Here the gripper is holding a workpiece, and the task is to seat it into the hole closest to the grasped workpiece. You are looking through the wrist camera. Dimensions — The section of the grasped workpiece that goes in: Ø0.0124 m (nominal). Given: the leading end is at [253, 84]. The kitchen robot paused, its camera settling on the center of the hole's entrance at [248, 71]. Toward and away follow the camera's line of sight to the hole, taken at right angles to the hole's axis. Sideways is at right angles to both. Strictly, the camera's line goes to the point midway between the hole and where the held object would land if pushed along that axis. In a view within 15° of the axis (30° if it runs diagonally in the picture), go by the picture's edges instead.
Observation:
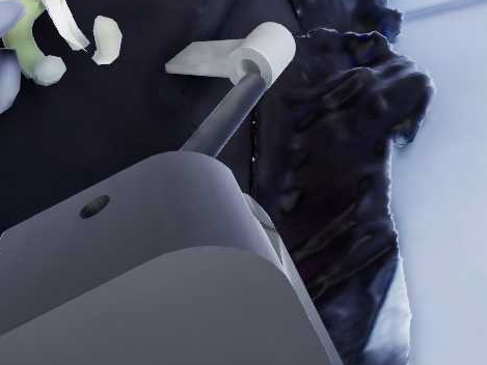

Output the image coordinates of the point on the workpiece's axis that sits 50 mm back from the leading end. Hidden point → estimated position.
[200, 149]
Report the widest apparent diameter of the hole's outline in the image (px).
26 px
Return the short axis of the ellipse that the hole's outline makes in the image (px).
21 px
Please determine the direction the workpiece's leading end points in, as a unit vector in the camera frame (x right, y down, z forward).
[0.46, -0.61, 0.64]
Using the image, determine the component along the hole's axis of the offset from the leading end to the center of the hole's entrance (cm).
1.33 cm
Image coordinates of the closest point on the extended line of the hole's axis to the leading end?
[236, 84]
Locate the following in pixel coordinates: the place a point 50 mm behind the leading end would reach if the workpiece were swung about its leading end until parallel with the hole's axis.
[198, 147]
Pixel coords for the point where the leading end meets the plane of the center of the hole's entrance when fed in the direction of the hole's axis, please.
[265, 70]
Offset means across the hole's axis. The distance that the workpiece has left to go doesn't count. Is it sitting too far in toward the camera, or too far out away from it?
Too far in toward the camera
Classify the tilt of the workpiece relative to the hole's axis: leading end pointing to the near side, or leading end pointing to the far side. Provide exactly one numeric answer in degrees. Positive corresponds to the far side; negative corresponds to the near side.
0
